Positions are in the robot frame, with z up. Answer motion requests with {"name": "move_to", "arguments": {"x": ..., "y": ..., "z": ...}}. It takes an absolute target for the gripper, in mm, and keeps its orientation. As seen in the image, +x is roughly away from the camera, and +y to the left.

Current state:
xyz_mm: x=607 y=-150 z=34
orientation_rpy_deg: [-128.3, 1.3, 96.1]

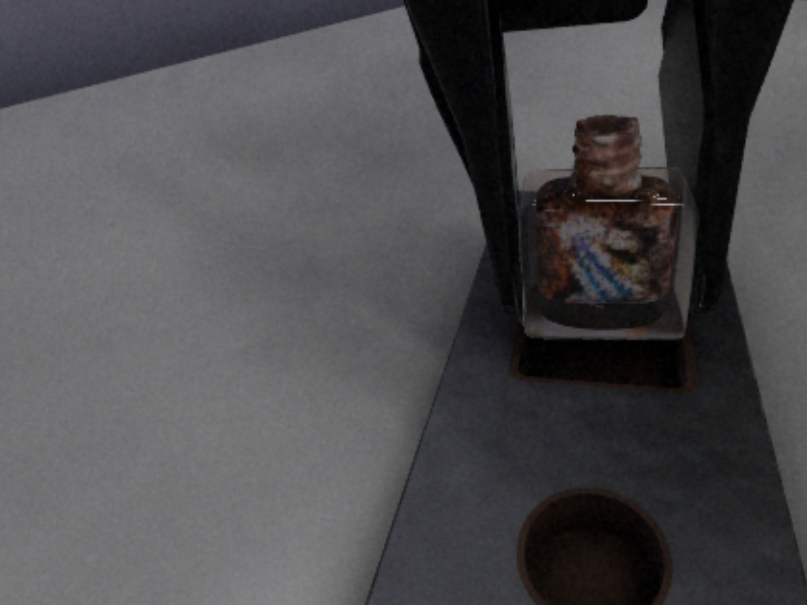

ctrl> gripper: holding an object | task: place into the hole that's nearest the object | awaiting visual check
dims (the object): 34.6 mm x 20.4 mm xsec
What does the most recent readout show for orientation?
[-128.3, 1.3, 96.1]

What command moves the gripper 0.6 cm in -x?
{"name": "move_to", "arguments": {"x": 601, "y": -150, "z": 34}}

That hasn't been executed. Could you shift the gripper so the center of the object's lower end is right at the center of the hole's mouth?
{"name": "move_to", "arguments": {"x": 605, "y": -150, "z": 26}}
